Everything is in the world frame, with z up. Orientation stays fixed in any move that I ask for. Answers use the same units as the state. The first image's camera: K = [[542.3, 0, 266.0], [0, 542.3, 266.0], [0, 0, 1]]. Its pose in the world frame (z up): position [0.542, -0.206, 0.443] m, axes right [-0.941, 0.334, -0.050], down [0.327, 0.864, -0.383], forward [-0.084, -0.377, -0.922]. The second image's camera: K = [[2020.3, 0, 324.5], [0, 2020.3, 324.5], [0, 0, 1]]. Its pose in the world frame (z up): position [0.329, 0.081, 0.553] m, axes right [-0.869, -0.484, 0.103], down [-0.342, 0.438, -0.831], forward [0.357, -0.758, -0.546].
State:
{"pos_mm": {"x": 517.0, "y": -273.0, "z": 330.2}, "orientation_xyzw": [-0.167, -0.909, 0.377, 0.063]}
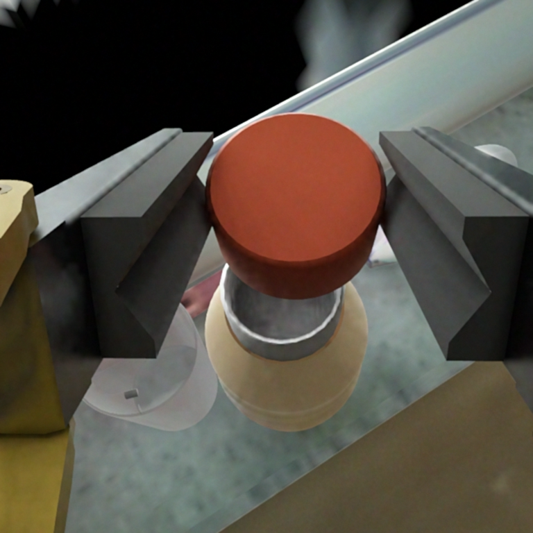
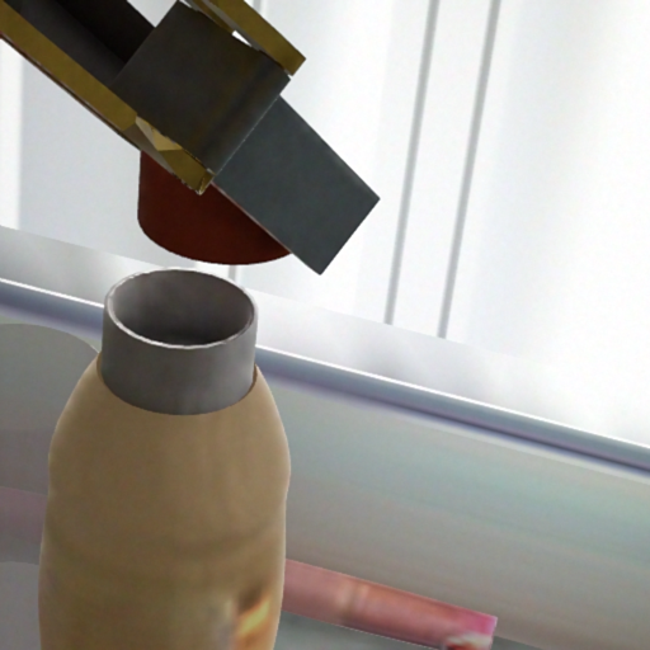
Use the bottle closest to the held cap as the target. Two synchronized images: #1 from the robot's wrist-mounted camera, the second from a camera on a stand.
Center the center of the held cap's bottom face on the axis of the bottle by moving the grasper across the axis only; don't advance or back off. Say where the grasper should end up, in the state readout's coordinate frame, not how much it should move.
{"x": 523.4, "y": -267.3, "z": 330.2}
